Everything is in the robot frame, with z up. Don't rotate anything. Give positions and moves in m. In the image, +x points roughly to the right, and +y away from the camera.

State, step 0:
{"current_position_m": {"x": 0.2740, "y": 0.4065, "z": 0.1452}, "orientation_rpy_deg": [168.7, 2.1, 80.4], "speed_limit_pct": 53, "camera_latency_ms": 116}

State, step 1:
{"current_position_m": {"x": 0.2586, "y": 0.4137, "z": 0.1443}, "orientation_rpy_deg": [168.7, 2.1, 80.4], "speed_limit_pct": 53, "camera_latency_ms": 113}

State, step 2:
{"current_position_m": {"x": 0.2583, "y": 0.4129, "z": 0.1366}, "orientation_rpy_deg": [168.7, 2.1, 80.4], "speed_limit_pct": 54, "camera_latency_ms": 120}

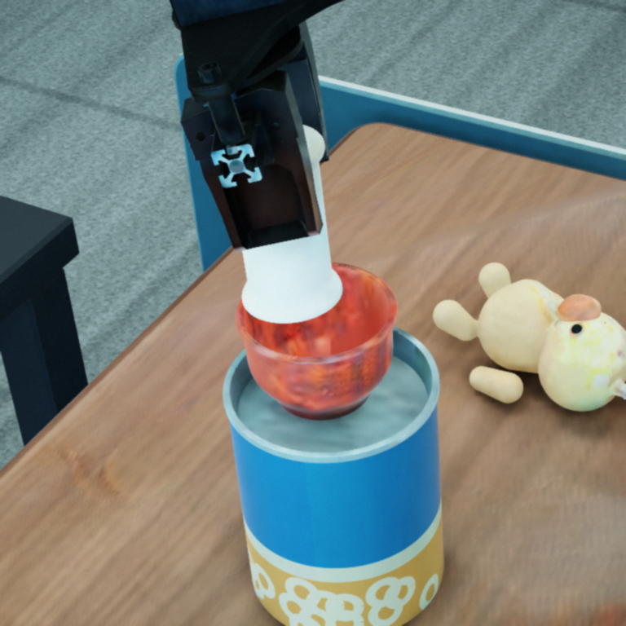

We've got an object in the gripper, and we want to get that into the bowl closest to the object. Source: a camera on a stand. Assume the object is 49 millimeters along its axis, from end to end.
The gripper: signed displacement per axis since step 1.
{"x": -0.0003, "y": -0.0008, "z": -0.0077}
